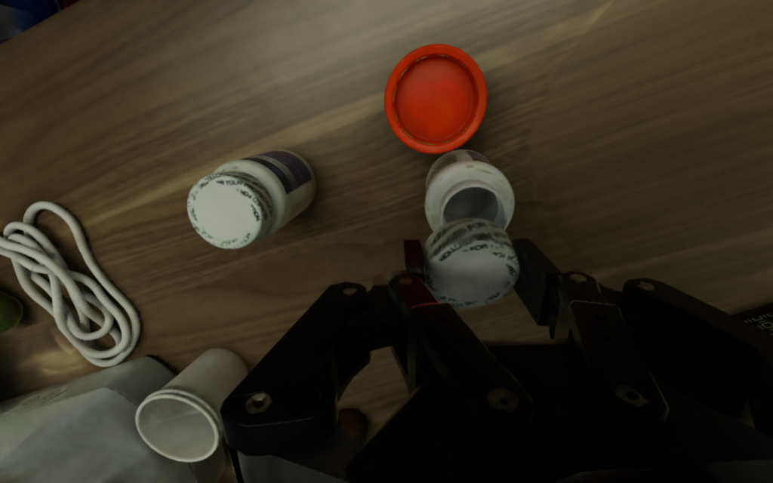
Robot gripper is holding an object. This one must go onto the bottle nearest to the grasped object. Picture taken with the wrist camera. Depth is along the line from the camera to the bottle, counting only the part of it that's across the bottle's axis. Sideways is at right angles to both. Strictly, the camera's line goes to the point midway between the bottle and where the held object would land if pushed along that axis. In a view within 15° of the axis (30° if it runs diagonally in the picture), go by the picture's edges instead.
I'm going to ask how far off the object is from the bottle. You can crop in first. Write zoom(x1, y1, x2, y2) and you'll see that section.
zoom(400, 150, 570, 320)
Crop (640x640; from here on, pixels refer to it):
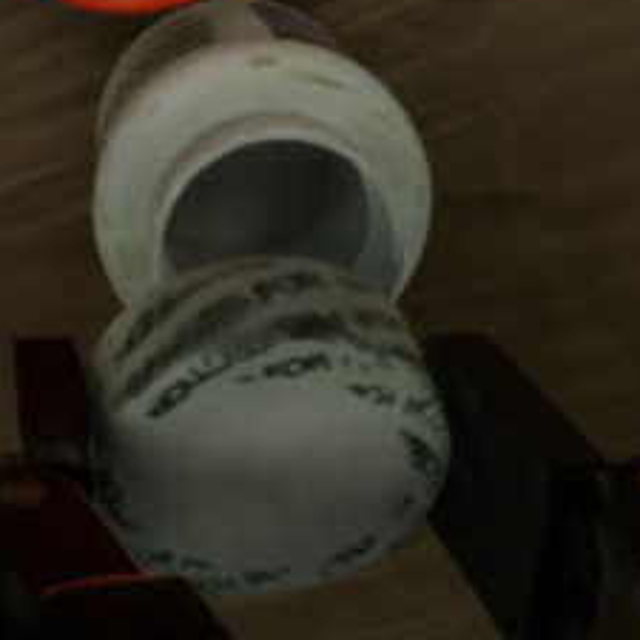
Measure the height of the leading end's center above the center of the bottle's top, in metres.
0.013 m
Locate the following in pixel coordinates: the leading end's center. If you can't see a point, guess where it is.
(245, 380)
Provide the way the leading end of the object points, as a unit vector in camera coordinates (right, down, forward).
[0.00, -0.63, 0.78]
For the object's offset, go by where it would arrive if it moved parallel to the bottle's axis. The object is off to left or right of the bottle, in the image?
Left
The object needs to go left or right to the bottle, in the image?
Right
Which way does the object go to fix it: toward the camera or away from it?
Toward the camera, 10 mm.
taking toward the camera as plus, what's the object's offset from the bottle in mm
-10 mm
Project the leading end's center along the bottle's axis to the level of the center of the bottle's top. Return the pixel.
(236, 343)
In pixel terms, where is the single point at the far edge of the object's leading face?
(283, 488)
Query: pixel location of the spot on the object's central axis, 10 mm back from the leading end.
(260, 438)
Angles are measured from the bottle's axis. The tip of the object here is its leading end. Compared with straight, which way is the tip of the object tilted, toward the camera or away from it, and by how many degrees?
Toward the camera, 20°
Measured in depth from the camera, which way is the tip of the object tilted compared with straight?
Toward the camera
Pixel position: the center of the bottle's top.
(276, 253)
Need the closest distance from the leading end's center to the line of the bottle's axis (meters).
0.013 m
